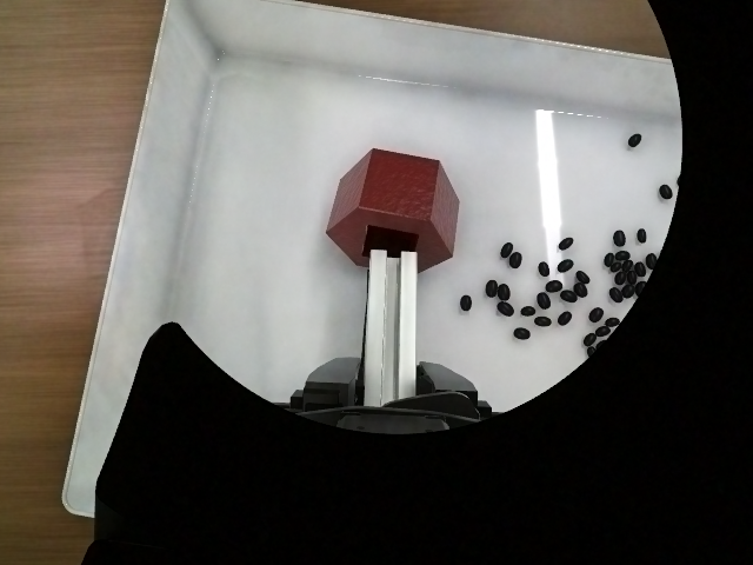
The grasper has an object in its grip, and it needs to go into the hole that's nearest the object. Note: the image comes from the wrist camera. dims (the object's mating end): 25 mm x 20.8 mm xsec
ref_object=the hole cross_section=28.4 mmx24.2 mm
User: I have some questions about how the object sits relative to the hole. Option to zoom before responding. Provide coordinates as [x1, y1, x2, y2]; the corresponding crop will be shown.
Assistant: [310, 160, 560, 410]
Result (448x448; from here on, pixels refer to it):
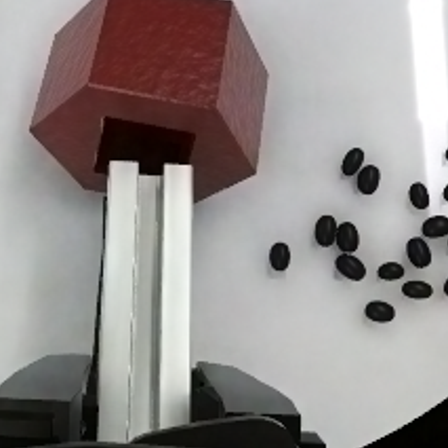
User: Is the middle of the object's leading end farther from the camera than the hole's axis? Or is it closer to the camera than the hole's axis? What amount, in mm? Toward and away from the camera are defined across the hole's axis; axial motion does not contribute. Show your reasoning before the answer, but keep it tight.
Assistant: Leading end at [145, 184], hole at [141, 154]
Gap along the axis ≈ 8.2 mm
Pushed straight in, it lands at [150, 156]
Its miss has a component of 0.4 px farther from the camera
Scale that way ≈ 2.01 px/mm
Offset = 0.4 / 2.01 = 0.2 mm
Answer: Farther, 0.2 mm
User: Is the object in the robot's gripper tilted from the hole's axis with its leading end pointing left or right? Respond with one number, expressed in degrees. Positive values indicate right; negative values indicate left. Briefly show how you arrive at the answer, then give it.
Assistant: Leading end at [145, 184]
50 mm back along its center line: [139, 383]
If it were straight, that would be at [108, 379]
The difference has a component of 30.9 px right
At about 4.49 px/mm, that's 30.9 / 4.49 = 6.9 mm
Its back end leans asin(6.9 / 50) = 8° that way, so its leading end points left
Answer: -8
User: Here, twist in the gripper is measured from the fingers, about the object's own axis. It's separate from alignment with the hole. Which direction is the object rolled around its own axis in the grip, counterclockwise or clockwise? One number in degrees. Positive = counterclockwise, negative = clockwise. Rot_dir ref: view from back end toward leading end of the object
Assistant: -2
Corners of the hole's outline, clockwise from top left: [97, 114], [197, 133], [181, 189], [93, 172]
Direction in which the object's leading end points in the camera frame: [0.04, -0.90, 0.42]
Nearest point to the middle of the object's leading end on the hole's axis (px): [136, 182]
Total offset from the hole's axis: 2.4 mm
